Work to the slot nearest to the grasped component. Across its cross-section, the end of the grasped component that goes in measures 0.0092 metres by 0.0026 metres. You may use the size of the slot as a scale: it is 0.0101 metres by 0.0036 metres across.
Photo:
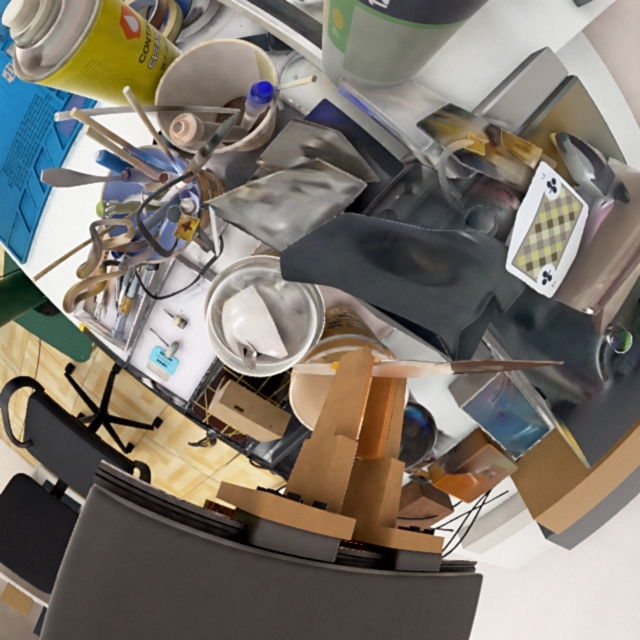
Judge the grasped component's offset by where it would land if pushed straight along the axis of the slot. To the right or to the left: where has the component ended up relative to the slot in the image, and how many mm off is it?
To the left, 1 mm

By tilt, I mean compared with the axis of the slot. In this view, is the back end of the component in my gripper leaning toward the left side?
Yes

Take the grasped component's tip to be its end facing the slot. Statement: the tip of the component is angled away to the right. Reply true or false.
true

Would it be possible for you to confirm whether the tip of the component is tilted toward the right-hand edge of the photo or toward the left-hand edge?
It is tilted toward the right-hand edge.

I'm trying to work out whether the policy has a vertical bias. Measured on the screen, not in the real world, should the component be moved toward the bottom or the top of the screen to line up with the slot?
Bottom

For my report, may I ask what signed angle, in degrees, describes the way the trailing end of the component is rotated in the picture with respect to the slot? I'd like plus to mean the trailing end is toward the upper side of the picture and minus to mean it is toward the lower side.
-19°

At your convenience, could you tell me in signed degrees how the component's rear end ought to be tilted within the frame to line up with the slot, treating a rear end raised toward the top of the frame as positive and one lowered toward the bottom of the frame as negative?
+19°
